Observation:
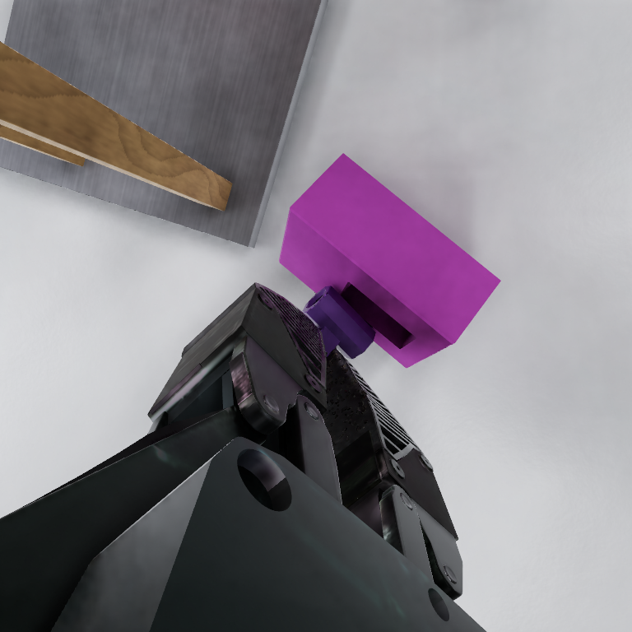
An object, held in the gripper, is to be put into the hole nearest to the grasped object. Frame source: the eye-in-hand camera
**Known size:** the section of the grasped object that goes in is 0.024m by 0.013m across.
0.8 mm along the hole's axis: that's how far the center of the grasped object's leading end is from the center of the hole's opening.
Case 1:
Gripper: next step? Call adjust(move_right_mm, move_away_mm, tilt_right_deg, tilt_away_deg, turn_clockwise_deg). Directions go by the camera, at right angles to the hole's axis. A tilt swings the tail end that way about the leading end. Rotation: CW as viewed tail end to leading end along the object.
adjust(8.1, -7.3, 2, -5, -18)
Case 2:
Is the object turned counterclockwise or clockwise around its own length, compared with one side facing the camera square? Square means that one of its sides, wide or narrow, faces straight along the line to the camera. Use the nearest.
Clockwise
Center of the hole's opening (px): (375, 316)
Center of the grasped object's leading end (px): (351, 309)
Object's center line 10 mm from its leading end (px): (332, 329)
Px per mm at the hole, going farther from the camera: 1.1
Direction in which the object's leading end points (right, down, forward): [0.66, -0.72, 0.20]
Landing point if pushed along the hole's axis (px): (352, 307)
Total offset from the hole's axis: 10.9 mm
